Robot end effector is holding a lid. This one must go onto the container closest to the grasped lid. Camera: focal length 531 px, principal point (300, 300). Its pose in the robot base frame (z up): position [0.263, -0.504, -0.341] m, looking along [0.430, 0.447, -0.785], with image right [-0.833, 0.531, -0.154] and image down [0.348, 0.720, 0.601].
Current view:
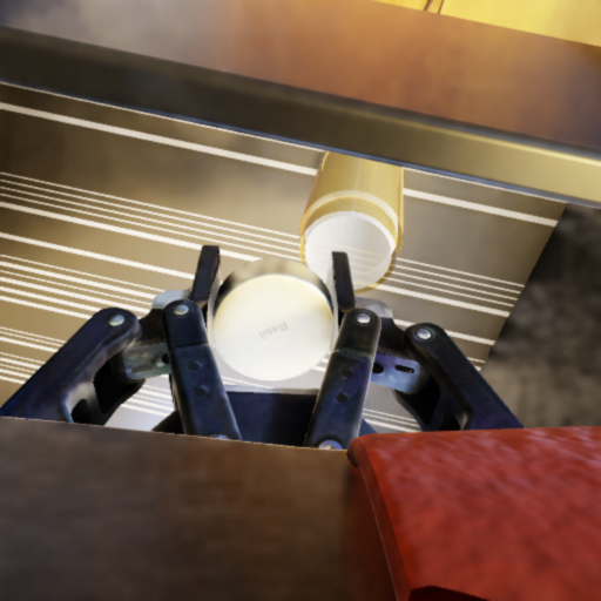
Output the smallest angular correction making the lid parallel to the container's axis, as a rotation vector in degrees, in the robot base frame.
[-2, 15, 0]
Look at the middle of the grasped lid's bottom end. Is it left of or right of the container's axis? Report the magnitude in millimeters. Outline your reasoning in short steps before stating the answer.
Leading end at (273, 312), container at (349, 240)
Gap along the axis ≈ 41.9 mm
Pushed straight on, it lands at (292, 252)
Its miss has a component of 53.0 px left
Scale that way ≈ 2.35 px/mm
Offset = 53.0 / 2.35 = 22.6 mm
Answer: left, 22.6 mm
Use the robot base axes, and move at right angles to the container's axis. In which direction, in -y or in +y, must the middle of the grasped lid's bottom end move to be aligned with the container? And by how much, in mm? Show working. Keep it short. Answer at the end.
Move right ≈ 22.6 mm, along [-0.73, 0.68, 0.00]
Move away from the camera ≈ -12.7 mm, along [0.68, 0.73, 0.00]
y: 22.6 × 0.68 + -12.7 × 0.73 = 6.1 mm
Answer: +y, 6.1 mm
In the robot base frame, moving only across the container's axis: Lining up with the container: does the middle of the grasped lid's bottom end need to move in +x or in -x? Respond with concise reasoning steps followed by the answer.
Move right ≈ 22.6 mm, along [-0.73, 0.68, 0.00]
Move away from the camera ≈ -12.7 mm, along [0.68, 0.73, 0.00]
x: 22.6 × -0.73 + -12.7 × 0.68 = -25.1 mm
Answer: -x
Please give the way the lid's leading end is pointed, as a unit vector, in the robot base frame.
[0.27, 0.03, -0.96]
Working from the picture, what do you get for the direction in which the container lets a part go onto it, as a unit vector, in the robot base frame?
[0.00, 0.00, -1.00]
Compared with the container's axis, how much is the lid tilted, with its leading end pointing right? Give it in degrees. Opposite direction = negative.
-10
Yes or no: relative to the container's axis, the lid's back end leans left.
no
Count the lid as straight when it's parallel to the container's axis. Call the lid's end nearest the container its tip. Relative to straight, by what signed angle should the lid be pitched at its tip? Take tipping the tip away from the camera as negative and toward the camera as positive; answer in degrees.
+12°
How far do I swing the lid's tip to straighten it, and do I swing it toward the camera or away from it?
12°, toward the camera
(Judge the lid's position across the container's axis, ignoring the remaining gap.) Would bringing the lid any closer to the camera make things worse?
No
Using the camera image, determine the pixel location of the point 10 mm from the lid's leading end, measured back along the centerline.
(273, 325)
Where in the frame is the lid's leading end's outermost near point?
(282, 257)
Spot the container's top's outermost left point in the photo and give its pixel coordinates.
(300, 228)
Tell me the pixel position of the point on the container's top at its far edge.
(338, 280)
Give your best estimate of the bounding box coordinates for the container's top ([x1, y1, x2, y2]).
[300, 194, 400, 281]
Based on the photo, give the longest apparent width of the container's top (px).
101 px
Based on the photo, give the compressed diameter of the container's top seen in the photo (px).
86 px
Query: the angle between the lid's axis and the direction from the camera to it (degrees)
29°
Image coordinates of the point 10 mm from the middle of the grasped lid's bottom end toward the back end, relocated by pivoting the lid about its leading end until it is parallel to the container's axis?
(267, 329)
